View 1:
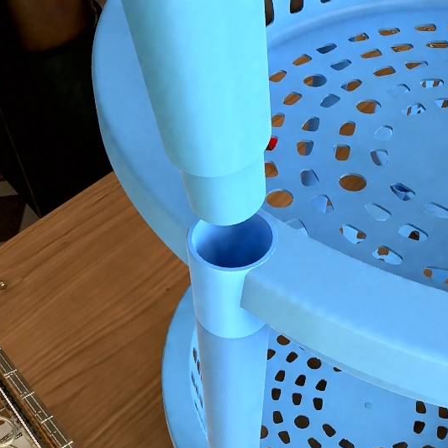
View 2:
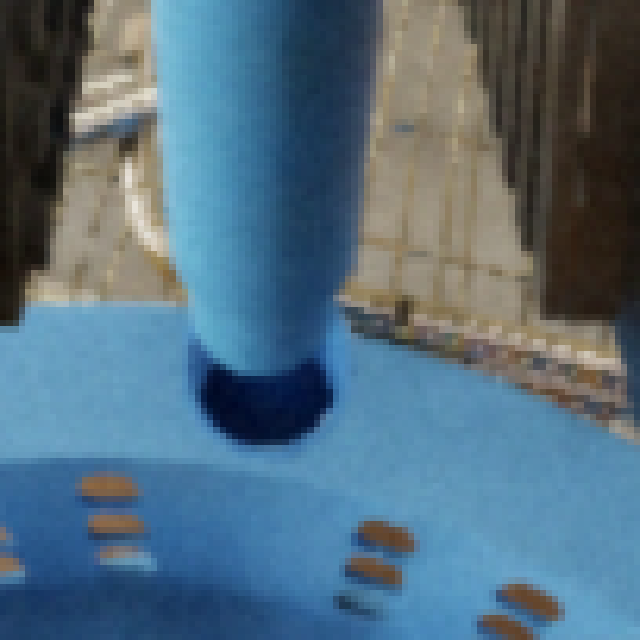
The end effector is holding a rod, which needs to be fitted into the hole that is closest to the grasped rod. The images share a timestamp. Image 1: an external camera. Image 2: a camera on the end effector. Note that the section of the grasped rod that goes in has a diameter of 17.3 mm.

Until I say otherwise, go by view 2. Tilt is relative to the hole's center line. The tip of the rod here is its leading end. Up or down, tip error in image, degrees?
Down 9°
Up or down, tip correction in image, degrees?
Up 9°
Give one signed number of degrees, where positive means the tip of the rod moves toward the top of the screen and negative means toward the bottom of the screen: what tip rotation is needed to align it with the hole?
9
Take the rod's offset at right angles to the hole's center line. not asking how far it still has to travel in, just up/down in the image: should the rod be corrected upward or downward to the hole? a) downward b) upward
a
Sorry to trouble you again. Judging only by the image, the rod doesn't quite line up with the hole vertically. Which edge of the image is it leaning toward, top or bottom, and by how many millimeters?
Top, 2.7 mm
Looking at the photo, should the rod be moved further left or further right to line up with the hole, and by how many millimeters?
Further right, 0.7 mm
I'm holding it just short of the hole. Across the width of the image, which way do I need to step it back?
To the right.
